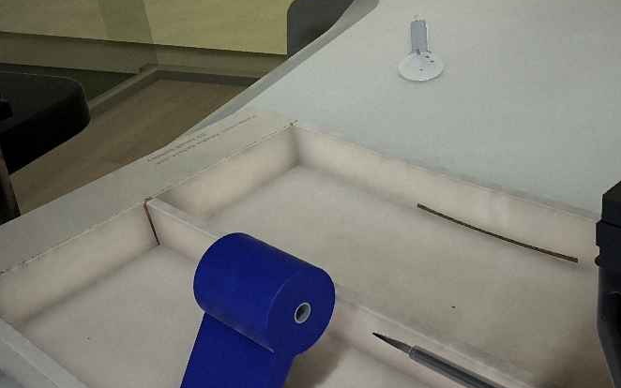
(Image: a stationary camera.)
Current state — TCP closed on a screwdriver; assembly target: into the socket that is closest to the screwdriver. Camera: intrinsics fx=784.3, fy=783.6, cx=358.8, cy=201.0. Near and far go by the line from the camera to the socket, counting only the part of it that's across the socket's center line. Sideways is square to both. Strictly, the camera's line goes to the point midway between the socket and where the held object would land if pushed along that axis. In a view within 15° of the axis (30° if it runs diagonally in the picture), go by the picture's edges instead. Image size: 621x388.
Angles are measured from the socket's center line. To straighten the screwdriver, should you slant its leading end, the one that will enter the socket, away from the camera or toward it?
toward

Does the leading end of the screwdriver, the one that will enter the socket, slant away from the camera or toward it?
away

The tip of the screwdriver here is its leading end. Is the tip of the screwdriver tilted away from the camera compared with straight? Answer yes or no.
yes

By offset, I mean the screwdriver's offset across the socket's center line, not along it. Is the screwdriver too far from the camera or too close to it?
Too far from the camera, by 9.0 mm.

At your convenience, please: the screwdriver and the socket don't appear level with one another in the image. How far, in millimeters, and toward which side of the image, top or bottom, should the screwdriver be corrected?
Toward the bottom, 4.4 mm

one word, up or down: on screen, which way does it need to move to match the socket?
down

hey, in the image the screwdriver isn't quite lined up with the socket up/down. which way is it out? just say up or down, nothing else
up
